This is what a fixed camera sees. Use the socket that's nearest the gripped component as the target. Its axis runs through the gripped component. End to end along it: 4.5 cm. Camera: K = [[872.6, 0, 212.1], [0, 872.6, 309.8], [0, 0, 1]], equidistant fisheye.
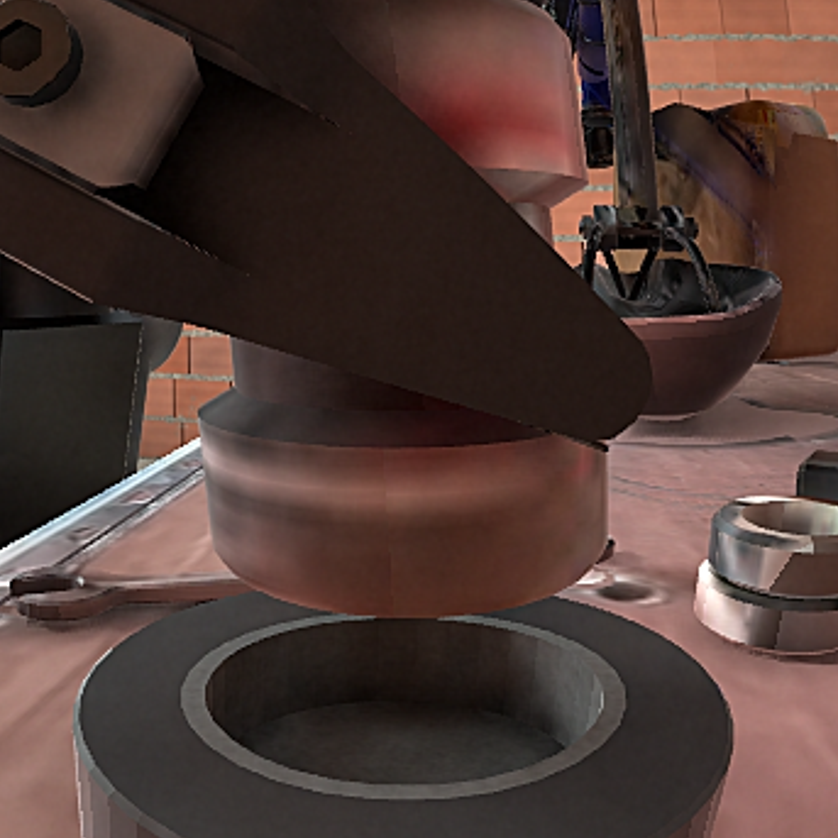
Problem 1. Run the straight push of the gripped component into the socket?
Yes. It's lined up and straight, so push it straight in.
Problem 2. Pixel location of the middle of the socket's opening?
(406, 686)
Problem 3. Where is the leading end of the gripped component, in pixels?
(410, 548)
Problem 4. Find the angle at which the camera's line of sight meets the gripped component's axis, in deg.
71
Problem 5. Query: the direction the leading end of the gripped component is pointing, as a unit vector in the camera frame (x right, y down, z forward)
[0.02, 1.00, 0.06]
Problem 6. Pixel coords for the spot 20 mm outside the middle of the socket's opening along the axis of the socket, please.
(417, 479)
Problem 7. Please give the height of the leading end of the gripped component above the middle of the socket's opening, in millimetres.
13.6
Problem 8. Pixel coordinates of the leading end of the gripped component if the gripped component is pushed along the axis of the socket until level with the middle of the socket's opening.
(403, 685)
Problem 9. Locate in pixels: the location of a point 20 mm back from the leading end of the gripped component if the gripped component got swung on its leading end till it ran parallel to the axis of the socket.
(416, 321)
